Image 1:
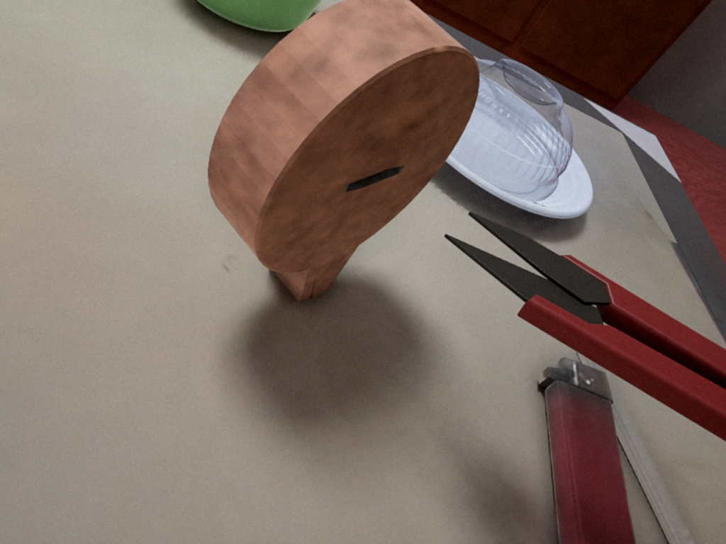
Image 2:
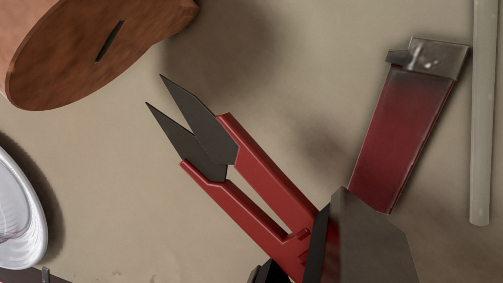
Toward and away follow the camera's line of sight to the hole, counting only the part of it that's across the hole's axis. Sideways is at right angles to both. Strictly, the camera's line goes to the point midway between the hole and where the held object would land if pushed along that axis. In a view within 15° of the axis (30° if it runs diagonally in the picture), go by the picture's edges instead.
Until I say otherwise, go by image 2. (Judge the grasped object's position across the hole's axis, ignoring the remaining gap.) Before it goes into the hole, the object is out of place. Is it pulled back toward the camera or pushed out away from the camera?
Pulled back
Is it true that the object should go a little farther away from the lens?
Yes
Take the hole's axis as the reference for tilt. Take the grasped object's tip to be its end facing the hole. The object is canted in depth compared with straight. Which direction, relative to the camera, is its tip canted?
Away from the camera
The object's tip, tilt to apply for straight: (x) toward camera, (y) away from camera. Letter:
x
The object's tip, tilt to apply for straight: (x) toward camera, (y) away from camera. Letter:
x
